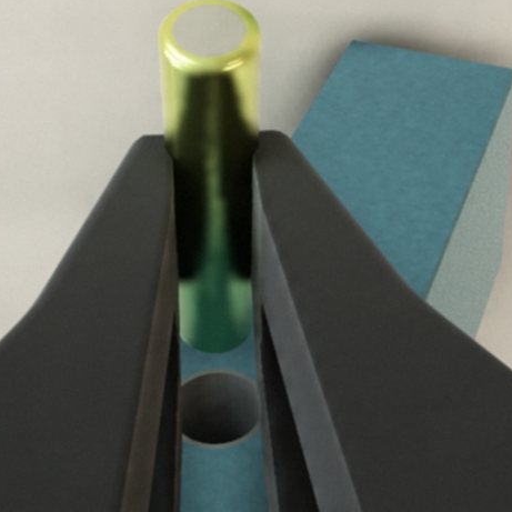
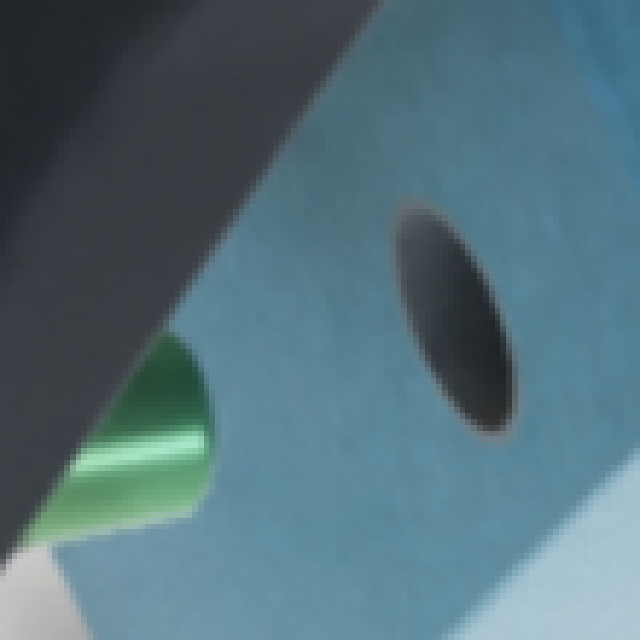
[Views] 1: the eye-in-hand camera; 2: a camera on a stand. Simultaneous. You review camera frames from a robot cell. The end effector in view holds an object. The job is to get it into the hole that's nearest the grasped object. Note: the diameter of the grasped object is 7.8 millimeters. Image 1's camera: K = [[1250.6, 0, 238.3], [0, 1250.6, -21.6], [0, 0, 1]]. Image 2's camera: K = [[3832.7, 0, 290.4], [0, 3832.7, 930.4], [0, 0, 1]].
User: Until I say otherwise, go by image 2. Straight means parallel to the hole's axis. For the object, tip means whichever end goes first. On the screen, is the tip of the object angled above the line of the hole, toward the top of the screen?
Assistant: No
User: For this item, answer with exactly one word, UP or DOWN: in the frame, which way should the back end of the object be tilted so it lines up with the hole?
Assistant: DOWN
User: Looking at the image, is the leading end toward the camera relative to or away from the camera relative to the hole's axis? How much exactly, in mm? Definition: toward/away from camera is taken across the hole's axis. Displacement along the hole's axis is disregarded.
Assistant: toward, 0.1 mm
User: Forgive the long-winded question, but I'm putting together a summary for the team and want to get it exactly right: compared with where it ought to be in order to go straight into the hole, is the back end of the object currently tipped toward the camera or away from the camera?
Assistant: Toward
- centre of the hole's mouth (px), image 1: (216, 407)
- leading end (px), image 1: (215, 324)
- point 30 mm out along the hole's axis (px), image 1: (202, 173)
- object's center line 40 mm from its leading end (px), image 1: (209, 43)
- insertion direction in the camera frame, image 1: [0.03, 0.88, 0.48]
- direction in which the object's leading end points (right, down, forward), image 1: [0.00, 0.73, 0.69]
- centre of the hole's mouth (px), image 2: (454, 321)
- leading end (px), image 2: (190, 414)
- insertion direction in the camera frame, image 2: [0.88, -0.40, 0.27]
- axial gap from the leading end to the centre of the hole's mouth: 11.8 mm
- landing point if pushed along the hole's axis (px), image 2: (450, 308)
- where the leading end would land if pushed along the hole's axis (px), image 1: (220, 410)
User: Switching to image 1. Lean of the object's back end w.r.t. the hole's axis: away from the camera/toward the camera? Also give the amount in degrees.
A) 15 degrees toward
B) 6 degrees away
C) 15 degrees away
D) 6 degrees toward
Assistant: A
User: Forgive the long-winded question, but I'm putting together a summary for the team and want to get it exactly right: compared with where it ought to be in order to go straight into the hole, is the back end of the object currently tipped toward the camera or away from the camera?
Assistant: Toward
